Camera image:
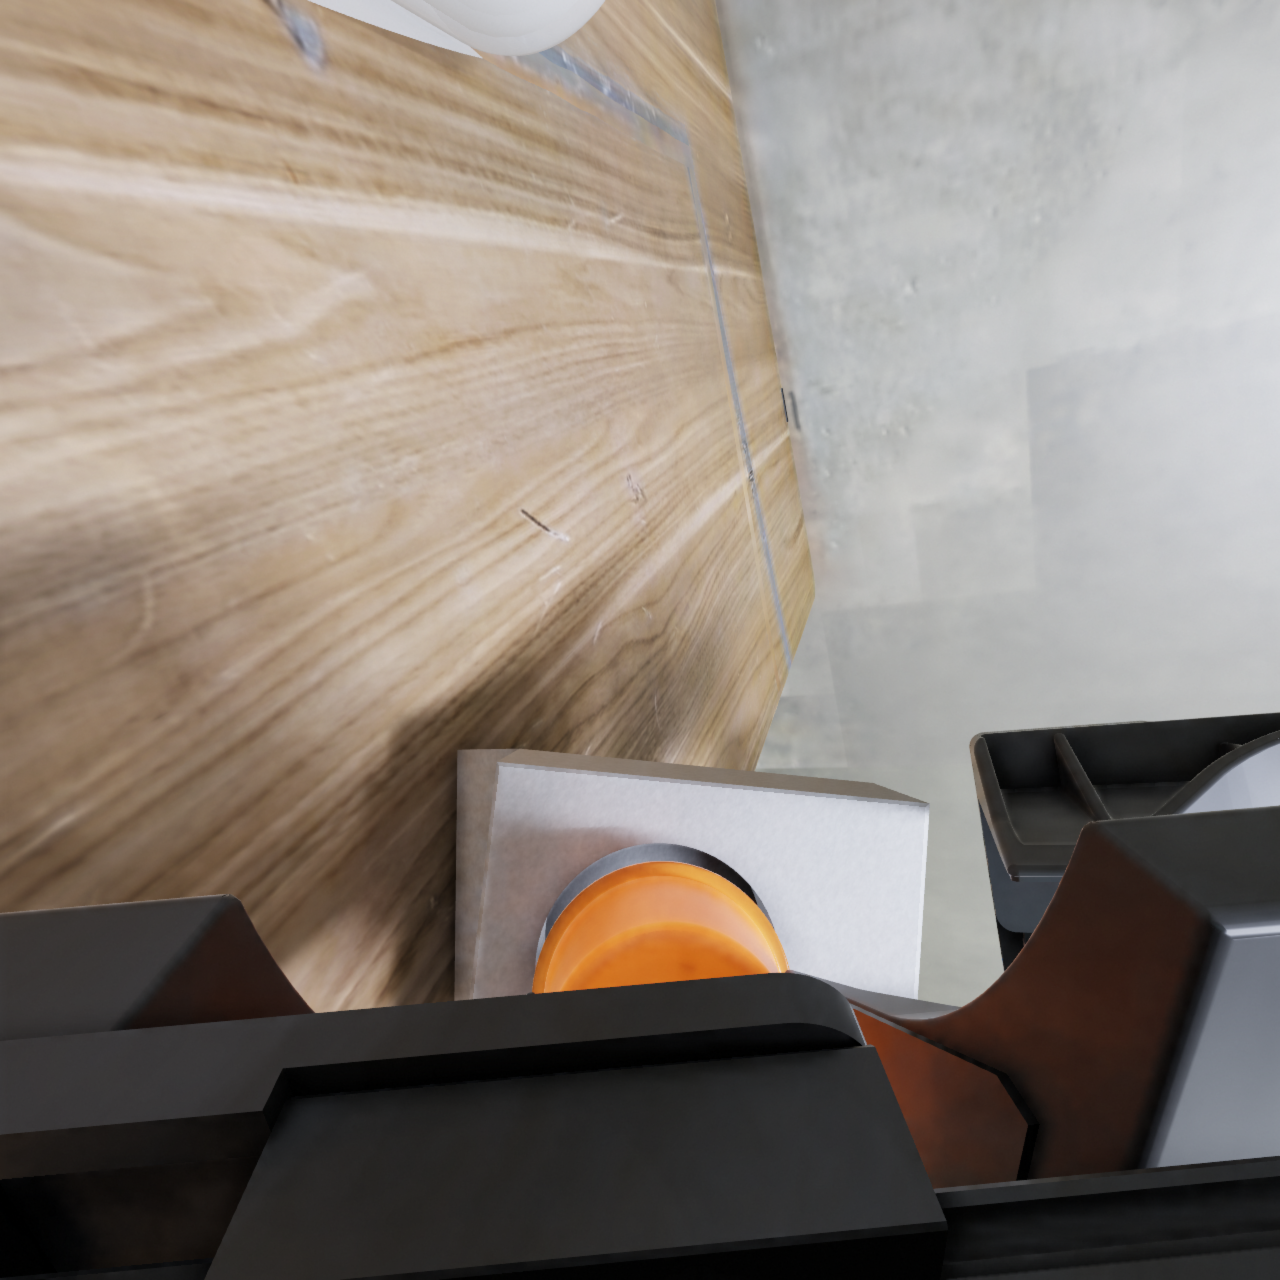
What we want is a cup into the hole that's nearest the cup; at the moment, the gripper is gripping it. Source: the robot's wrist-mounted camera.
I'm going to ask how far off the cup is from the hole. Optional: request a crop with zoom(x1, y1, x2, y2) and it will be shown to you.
zoom(400, 670, 940, 1210)
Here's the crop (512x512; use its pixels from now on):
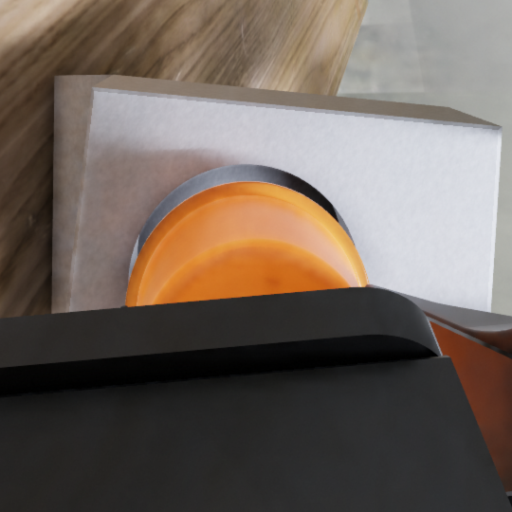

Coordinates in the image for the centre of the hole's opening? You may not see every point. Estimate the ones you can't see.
(245, 283)

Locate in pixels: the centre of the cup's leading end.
(248, 309)

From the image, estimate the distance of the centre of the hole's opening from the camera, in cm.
19.4 cm

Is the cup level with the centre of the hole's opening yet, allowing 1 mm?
no

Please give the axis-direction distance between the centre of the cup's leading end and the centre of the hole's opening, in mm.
16.4 mm

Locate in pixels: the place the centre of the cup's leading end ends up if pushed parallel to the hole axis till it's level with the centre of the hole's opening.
(245, 282)

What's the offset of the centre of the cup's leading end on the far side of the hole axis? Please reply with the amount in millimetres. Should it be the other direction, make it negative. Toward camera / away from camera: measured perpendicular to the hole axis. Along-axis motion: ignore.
-0.3

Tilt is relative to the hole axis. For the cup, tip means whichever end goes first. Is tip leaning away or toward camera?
away
